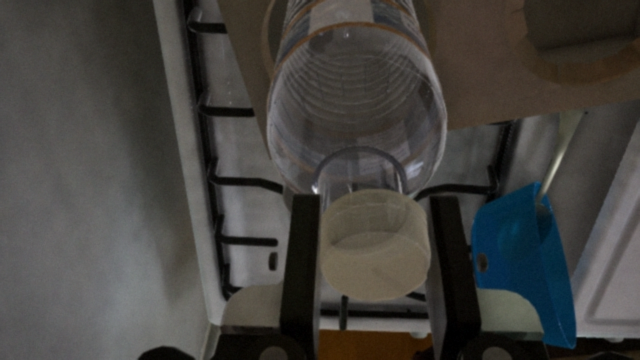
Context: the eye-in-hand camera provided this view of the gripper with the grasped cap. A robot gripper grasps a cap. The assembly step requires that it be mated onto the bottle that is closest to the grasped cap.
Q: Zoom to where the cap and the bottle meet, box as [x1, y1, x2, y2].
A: [290, 90, 480, 280]
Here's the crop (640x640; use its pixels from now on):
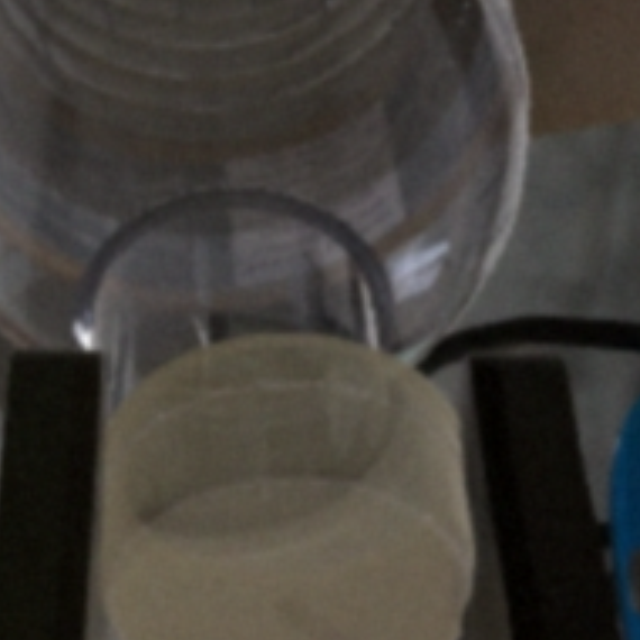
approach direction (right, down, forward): [0.03, -0.58, 0.81]
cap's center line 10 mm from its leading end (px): (287, 569)
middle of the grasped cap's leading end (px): (281, 467)
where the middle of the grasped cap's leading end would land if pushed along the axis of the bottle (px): (272, 359)

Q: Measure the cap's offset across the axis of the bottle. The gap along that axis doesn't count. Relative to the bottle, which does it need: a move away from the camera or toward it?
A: away

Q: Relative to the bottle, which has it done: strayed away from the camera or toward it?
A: toward

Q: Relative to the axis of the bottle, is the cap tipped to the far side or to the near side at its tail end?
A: far side

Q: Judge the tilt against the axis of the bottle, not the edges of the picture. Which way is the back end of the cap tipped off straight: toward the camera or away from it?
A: The back end is tipped away from the camera.
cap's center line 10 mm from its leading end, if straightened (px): (289, 559)
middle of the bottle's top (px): (236, 405)

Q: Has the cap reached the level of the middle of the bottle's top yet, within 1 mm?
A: no
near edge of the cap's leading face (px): (273, 331)
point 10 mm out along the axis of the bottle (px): (240, 485)
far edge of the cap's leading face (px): (288, 585)
